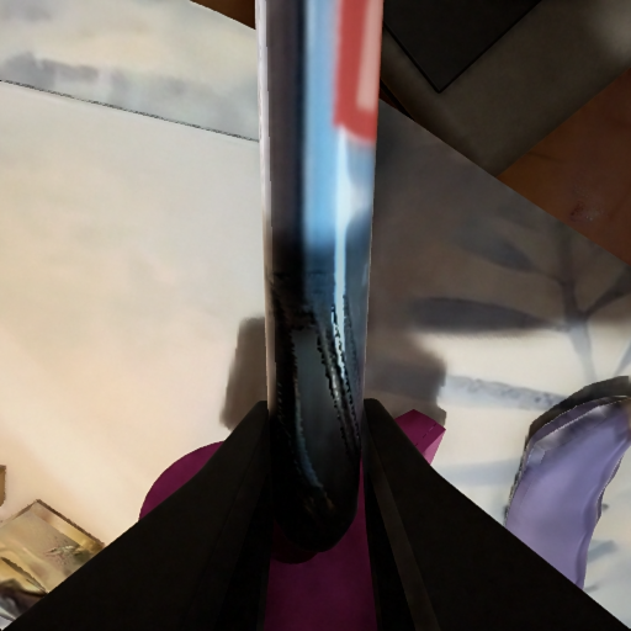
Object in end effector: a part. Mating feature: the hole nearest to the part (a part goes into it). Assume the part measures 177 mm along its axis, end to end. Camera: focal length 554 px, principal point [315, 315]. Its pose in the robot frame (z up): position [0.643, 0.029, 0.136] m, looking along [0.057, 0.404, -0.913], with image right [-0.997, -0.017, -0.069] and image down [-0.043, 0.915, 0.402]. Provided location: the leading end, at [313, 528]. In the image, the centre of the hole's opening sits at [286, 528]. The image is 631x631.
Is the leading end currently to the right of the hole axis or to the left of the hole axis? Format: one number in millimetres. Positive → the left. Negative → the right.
-5.7

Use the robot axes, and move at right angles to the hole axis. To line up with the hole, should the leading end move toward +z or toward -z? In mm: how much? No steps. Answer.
11.6 mm -z

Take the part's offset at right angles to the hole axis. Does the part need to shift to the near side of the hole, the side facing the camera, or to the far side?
far

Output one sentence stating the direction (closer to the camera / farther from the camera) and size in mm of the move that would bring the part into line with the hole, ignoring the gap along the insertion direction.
Move it 10.9 mm farther from the camera.

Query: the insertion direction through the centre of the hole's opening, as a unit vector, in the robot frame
[0.23, 0.97, 0.00]

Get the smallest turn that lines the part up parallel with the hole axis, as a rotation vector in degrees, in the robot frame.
[-5, 1, -15]

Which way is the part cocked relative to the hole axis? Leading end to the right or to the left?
Right

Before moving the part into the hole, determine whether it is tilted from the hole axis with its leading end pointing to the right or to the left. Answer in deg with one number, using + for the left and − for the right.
-16

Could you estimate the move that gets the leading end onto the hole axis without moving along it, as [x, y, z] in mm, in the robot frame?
[4.0, -1.0, -11.6]

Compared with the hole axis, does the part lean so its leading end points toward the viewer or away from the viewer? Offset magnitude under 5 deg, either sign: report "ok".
ok
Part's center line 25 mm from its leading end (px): [312, 422]
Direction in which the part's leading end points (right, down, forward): [0.01, 0.95, 0.32]

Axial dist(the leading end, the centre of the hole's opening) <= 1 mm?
No
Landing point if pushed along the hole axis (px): [298, 572]
